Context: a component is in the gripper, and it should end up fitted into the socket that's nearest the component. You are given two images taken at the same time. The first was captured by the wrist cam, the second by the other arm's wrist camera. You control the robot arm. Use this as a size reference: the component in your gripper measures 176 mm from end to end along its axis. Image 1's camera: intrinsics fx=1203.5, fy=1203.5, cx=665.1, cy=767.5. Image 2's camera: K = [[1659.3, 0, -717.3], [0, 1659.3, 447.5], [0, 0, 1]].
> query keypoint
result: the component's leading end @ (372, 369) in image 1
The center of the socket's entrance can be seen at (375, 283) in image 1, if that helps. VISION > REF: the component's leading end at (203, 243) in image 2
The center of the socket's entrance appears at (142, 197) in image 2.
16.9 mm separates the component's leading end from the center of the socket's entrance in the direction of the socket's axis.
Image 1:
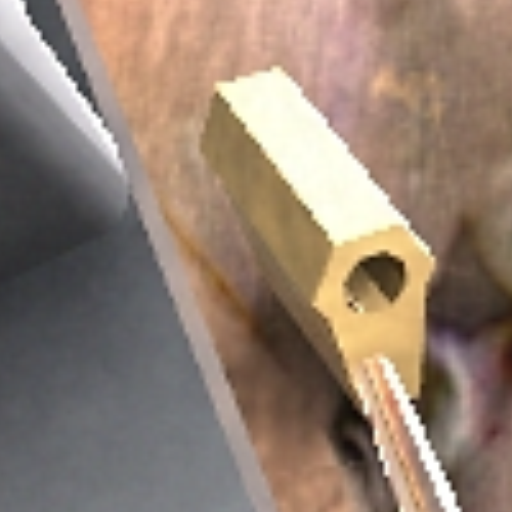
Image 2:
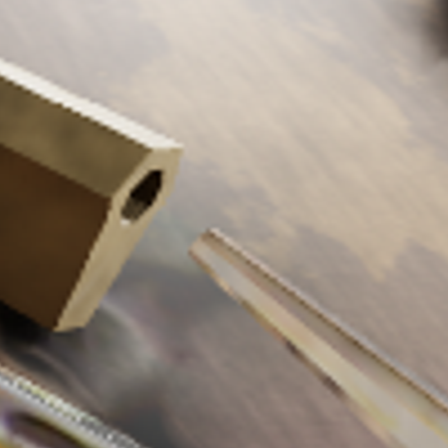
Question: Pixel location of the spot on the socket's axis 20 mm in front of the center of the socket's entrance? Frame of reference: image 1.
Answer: (435, 361)
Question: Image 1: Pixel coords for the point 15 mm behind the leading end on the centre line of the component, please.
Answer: (403, 447)
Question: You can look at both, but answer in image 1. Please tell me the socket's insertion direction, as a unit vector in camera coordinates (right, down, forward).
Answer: [-0.56, -0.76, 0.34]
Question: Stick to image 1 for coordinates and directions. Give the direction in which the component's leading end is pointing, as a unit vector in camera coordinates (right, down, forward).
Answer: [-0.38, -0.89, 0.26]
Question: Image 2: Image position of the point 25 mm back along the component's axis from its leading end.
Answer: (313, 335)
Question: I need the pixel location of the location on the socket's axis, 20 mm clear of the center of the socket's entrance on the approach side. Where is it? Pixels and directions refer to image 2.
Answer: (243, 248)
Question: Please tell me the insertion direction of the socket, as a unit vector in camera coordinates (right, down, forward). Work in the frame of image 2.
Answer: [-0.56, -0.54, 0.63]
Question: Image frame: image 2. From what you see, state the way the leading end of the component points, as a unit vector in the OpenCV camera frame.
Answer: [-0.36, -0.68, 0.64]
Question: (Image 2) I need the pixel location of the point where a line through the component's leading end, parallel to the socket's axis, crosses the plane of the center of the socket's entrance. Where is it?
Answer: (117, 199)
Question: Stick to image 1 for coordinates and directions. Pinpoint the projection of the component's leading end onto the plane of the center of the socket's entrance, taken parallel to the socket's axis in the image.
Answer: (323, 301)
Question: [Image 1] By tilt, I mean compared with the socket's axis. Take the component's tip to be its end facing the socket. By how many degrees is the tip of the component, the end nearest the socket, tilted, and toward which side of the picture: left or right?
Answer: 13.1° to the right
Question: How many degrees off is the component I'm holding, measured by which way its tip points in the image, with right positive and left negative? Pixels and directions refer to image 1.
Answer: 13.1°
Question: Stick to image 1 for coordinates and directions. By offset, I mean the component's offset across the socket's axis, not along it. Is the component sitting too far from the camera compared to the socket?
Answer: No
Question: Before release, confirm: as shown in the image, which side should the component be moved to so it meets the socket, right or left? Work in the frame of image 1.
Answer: Right
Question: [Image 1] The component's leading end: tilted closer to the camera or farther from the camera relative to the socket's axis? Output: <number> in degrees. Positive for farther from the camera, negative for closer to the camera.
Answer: -4.5
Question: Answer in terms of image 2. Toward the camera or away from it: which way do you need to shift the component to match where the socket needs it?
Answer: Away
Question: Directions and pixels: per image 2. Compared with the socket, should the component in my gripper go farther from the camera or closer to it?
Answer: It should go farther from the camera.
